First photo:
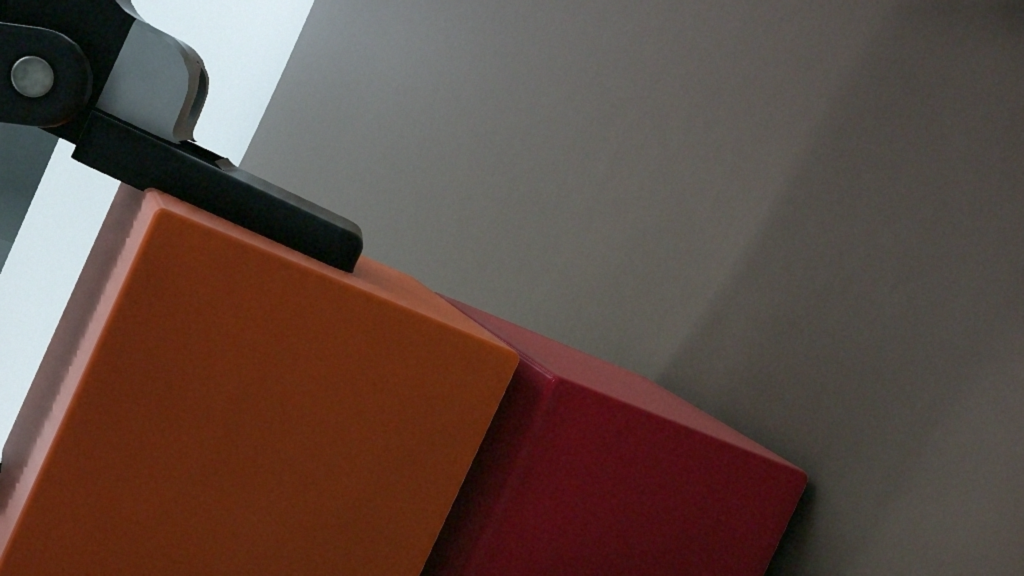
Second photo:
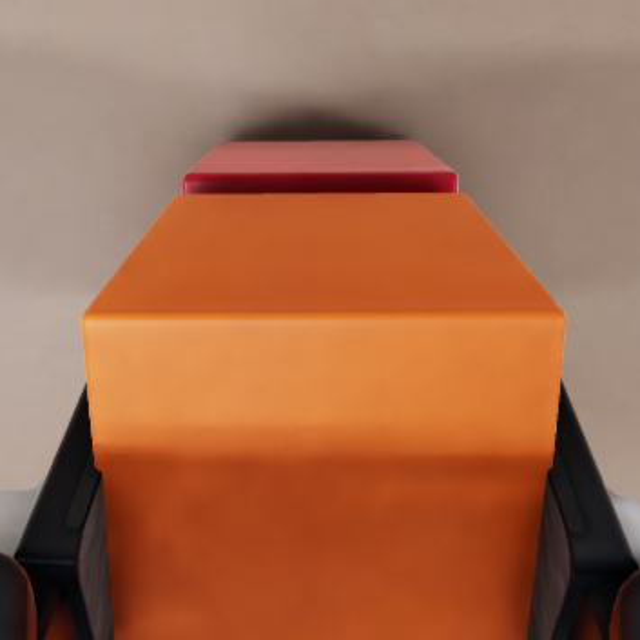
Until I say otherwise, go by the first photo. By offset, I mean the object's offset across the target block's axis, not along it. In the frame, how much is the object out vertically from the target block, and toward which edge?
0.9 mm, toward the top edge
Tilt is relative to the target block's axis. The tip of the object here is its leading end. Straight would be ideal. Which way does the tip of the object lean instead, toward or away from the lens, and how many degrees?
Toward the lens, 3°
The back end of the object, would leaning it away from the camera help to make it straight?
No
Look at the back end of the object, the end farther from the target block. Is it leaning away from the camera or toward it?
Away
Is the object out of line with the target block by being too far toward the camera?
No
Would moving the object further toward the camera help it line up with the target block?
Yes
